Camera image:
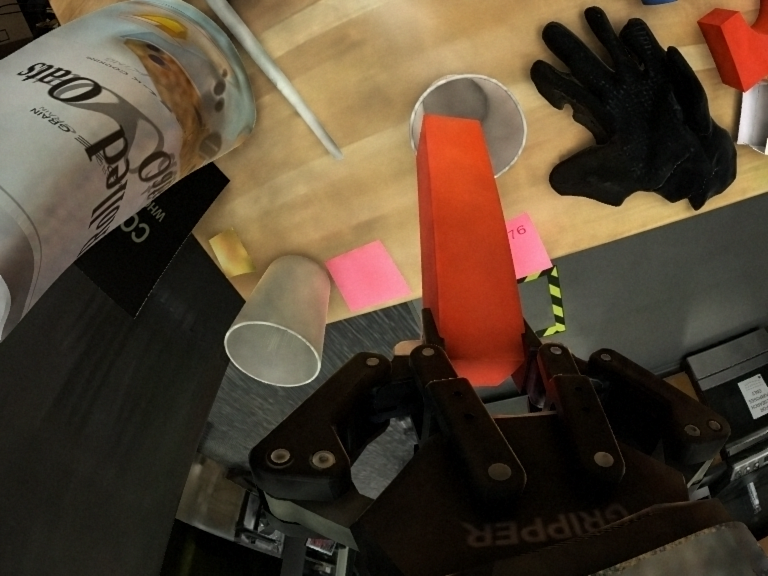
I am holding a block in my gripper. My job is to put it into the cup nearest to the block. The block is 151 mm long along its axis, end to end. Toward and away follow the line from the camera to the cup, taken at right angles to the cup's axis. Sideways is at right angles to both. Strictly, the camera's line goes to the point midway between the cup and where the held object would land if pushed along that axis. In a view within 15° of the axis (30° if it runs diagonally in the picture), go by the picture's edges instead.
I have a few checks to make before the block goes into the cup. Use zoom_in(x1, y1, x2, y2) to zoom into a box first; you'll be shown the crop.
zoom_in(290, 0, 640, 350)
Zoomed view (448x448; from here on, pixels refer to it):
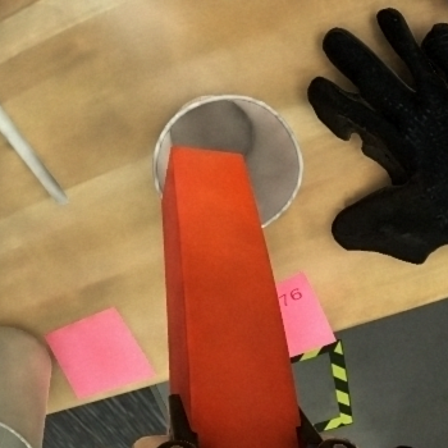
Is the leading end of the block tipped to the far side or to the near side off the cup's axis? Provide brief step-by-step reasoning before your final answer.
Leading end at [200, 178]
50 mm back along its center line: [210, 248]
If it were straight, that would be at [210, 214]
The difference has a component of 35.7 px to the far side
At about 2.17 px/mm, that's 35.7 / 2.17 = 16.5 mm
Its rear end leans asin(16.5 / 50) = 19° that way, so its leading end points to the near side
Final answer: near side
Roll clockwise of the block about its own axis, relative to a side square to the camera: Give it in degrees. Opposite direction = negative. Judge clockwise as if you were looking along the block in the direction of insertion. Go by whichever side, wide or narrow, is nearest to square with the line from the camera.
18
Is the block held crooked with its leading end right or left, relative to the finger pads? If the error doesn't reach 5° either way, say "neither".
neither
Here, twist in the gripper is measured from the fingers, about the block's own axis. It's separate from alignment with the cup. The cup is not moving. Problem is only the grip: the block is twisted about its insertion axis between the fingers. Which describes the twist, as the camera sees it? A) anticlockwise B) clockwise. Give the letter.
B
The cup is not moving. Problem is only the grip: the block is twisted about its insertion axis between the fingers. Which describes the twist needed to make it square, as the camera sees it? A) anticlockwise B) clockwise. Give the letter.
A
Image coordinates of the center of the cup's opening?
[229, 169]
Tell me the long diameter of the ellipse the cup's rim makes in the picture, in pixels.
142 px
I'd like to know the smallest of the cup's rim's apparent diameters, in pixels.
133 px
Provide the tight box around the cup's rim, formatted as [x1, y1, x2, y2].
[157, 99, 299, 234]
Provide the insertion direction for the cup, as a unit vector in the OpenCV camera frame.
[0.07, -0.64, 0.76]
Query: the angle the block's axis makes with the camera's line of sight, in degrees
38°
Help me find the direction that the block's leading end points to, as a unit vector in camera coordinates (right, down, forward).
[0.02, -0.87, 0.50]
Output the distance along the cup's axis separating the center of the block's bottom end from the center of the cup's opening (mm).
8.3 mm
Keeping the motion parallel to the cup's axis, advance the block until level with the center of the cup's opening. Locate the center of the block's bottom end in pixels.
[199, 173]
